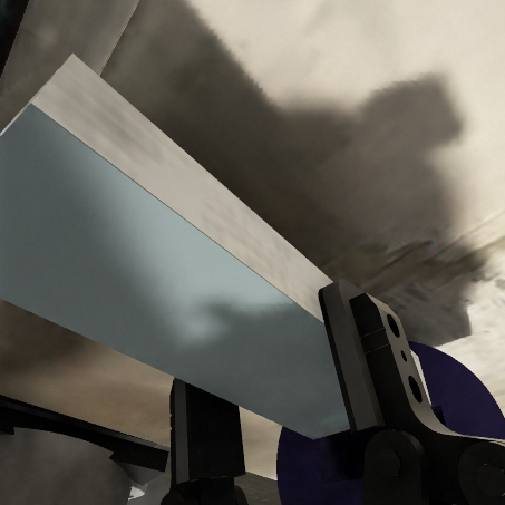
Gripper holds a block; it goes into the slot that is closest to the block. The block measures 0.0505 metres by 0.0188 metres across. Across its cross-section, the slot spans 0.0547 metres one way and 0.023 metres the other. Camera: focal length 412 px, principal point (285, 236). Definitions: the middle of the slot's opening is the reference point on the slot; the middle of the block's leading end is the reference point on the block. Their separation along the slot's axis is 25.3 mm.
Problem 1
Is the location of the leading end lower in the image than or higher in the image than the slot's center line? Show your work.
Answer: Leading end at (364, 398), slot at (381, 444)
Gap along the axis ≈ 25.3 mm
Pushed straight in, it lands at (383, 424)
Its miss has a component of 19.5 px up in the image
Scale that way ≈ 2.47 px/mm
Offset = 19.5 / 2.47 = 7.9 mm
Answer: higher
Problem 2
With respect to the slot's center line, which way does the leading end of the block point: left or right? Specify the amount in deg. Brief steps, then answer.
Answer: Leading end at (364, 398)
50 mm back along its center line: (286, 349)
If it were straight, that would be at (313, 331)
The difference has a component of 30.0 px left
At about 2.94 px/mm, that's 30.0 / 2.94 = 10.2 mm
Its tail end leans asin(10.2 / 50) = 12° that way, so its leading end points right
Answer: right, 12 deg
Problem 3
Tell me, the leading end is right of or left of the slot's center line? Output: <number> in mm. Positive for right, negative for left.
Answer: 2.5
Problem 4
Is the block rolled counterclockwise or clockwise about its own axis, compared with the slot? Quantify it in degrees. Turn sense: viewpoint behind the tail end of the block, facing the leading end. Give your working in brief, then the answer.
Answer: Across its leading end, its midline runs from (360, 376) to (368, 423)
Matched to the slot, that would run from (361, 376) to (368, 423)
So it's rolled about 1° counterclockwise
Answer: counterclockwise, 1 deg
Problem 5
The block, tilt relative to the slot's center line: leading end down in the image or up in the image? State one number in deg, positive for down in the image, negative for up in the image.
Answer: -4
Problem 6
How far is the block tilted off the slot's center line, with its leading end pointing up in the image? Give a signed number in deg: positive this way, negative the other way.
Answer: 4
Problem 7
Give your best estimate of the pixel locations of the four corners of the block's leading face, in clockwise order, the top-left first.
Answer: (310, 393), (418, 356), (431, 405), (313, 439)
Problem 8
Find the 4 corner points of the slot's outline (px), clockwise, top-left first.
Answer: (319, 427), (440, 405), (456, 465), (321, 483)
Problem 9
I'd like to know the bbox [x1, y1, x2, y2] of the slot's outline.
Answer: [319, 405, 456, 483]
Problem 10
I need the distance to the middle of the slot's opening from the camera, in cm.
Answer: 19.6 cm
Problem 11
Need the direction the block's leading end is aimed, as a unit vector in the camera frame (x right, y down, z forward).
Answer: [0.61, 0.54, 0.57]
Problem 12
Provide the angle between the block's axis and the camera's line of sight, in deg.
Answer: 34 deg
